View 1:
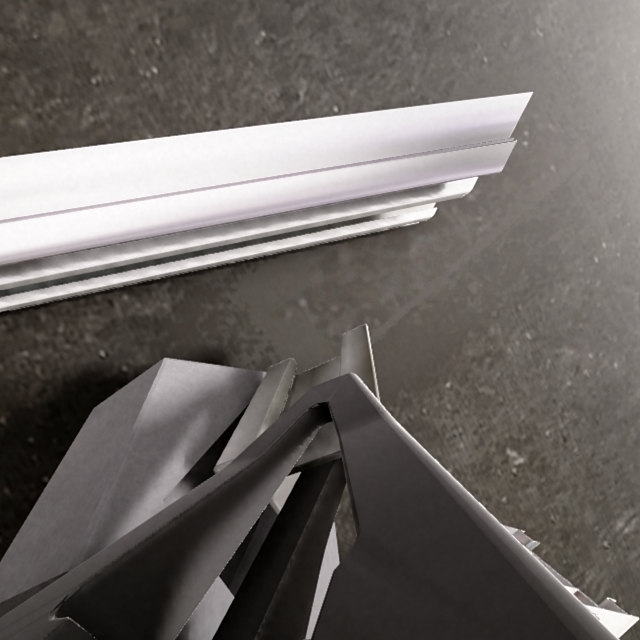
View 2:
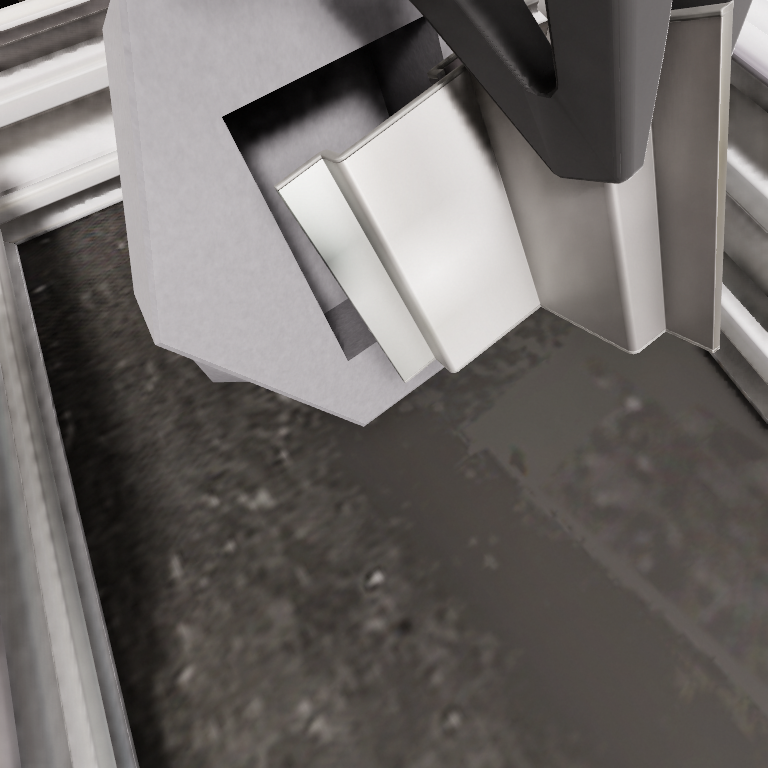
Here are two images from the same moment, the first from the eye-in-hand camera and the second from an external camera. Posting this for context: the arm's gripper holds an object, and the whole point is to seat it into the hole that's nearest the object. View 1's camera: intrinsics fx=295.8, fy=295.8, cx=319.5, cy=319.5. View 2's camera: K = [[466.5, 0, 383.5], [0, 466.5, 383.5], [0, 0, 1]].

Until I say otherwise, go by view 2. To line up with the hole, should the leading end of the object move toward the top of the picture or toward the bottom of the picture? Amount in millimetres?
Up, 3.9 mm
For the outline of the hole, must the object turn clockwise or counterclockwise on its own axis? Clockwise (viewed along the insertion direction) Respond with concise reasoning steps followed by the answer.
Across its leading end, its midline runs from (349, 300) to (516, 172)
Matched to the hole, that would run from (342, 288) to (519, 187)
So it's rolled about 8° counterclockwise
So: Clockwise
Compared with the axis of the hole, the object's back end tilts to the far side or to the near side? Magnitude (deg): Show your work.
If it were straight, the object would be seen about 38° from end-on
It's seen about 35° from end-on
Its back end leans 38 - 35 = 3° to the near side, so its leading end points to the far side
So: Near side, 3°
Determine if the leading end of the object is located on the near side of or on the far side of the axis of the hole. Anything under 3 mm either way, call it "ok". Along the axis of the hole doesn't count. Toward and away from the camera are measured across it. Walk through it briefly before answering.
View 2: leading end at (434, 236), hole at (385, 205)
View 1: leading end at (280, 455), hole at (259, 490)
Let g be the gap along the axis, d the offset away from view 2's camera, and s the offset downward in view 2
s ≈ 3.9 mm
In view 2 it looks 11.9 mm out along the axis: 0.52 g + 0.85 d - 0.03 s = 11.9
In view 1 it looks 10.3 mm out along the axis: 0.78 g + 0.1 d + 0.62 s = 10.3
Solving: g = 9.0 mm, d = 8.6 mm
So: Far side
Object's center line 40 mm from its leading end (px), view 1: (378, 419)
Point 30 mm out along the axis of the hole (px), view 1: (328, 458)
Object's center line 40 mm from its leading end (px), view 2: (561, 298)
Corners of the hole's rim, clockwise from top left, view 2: (221, 117), (432, 11), (490, 262), (348, 361)
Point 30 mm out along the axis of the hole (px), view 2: (472, 223)
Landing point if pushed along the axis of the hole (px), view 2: (411, 230)
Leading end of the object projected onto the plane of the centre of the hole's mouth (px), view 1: (261, 464)
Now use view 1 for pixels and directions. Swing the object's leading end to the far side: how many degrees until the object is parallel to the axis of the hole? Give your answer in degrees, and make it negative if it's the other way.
5
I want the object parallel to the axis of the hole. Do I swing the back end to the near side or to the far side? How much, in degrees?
Near side, 5°
